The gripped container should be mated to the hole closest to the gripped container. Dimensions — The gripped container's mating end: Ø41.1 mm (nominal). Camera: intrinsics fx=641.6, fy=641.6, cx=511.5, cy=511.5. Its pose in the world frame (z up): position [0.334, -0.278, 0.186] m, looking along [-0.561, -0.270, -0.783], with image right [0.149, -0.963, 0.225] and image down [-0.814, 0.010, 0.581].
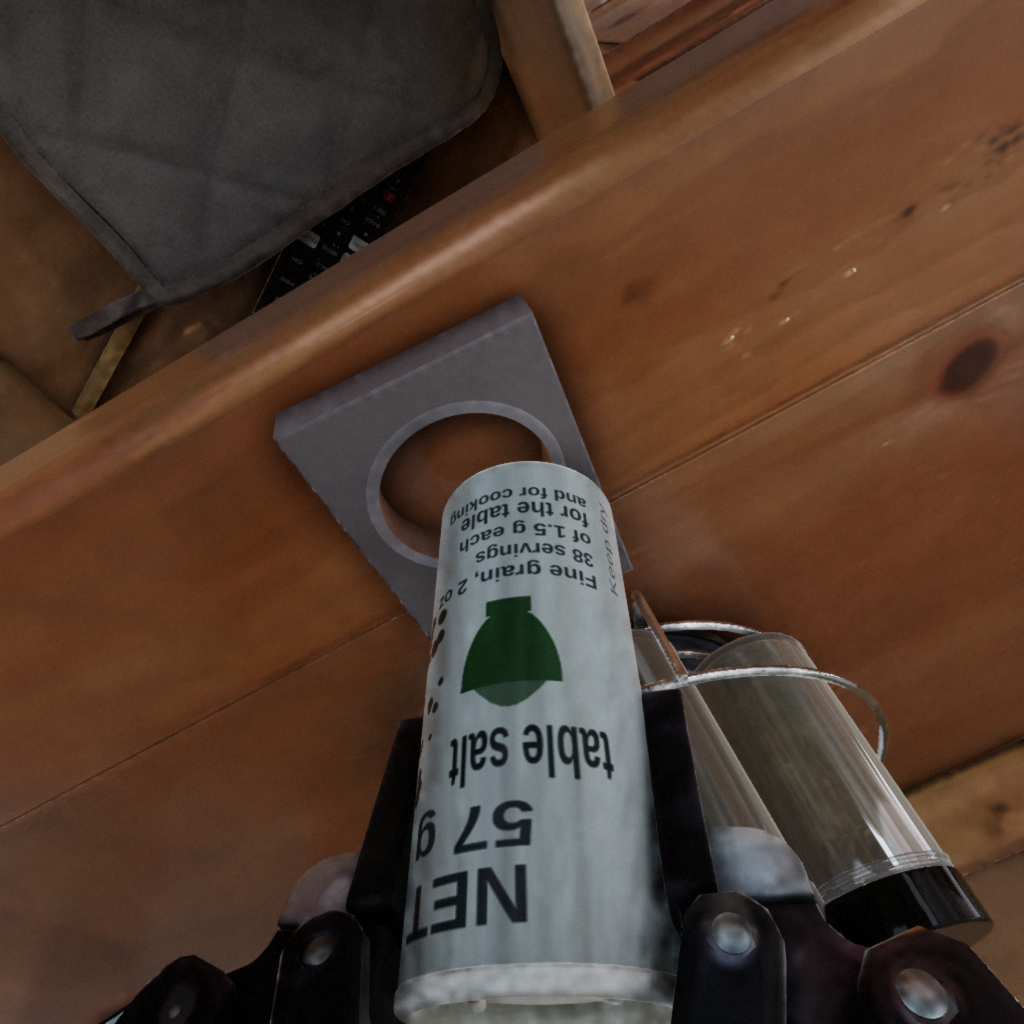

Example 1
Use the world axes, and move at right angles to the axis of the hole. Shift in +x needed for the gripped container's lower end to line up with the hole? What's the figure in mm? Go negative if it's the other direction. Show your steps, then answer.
Move right ≈ -11.0 mm, along [0.41, -0.91, 0.00]
Move away from the camera ≈ -4.6 mm, along [-0.91, -0.41, 0.00]
x: -11.0 × 0.41 + -4.6 × -0.91 = -0.3 mm
Final answer: -0.3
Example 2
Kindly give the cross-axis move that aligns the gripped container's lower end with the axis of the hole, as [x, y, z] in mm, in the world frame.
[-0.3, 11.9, 0.0]
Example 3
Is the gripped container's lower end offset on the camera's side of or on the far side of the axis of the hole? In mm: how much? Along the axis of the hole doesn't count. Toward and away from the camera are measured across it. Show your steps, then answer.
Leading end at (527, 521), hole at (469, 492)
Gap along the axis ≈ 13.3 mm
Pushed straight in, it lands at (514, 491)
Its miss has a component of 14.5 px away from the camera
Scale that way ≈ 3.14 px/mm
Offset = 14.5 / 3.14 = 4.6 mm
Final answer: far side, 4.6 mm
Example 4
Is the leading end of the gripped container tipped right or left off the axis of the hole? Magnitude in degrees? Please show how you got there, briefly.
Leading end at (527, 521)
50 mm back along its center line: (532, 713)
If it were straight, that would be at (593, 684)
The difference has a component of 67.9 px left
At about 5.39 px/mm, that's 67.9 / 5.39 = 12.6 mm
Its rear end leans asin(12.6 / 50) = 15° that way, so its leading end points right
Final answer: right, 15°
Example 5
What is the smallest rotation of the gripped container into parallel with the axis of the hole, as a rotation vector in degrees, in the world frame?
[11, 11, 0]
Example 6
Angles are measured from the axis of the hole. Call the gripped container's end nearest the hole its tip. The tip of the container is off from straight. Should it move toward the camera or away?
away
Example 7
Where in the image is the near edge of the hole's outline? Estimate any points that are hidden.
(440, 418)
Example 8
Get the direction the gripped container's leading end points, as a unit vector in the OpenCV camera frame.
[0.00, -0.71, 0.70]
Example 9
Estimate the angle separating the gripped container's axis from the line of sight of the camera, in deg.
46°
